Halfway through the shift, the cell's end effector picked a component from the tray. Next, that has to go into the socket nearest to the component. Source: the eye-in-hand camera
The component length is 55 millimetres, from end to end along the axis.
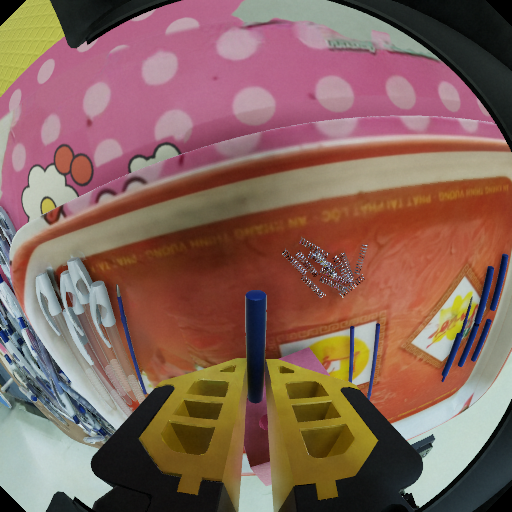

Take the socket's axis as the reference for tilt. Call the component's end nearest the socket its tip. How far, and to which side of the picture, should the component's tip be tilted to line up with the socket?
11° to the right

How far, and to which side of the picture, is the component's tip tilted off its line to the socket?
11° to the left

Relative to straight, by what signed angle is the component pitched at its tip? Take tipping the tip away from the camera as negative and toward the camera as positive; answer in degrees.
-4°

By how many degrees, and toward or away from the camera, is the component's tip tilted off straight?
4 degrees, away from the camera.

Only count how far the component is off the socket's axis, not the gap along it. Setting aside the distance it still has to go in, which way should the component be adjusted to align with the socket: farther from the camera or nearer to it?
Nearer

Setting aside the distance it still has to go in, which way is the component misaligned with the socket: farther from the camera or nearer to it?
Farther
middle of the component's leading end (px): (255, 397)
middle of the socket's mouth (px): (269, 421)
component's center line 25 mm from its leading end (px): (255, 361)
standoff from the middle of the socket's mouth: 2.1 cm
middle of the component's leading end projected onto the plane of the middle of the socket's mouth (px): (264, 419)
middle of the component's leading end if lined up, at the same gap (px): (261, 399)
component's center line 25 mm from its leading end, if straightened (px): (241, 361)
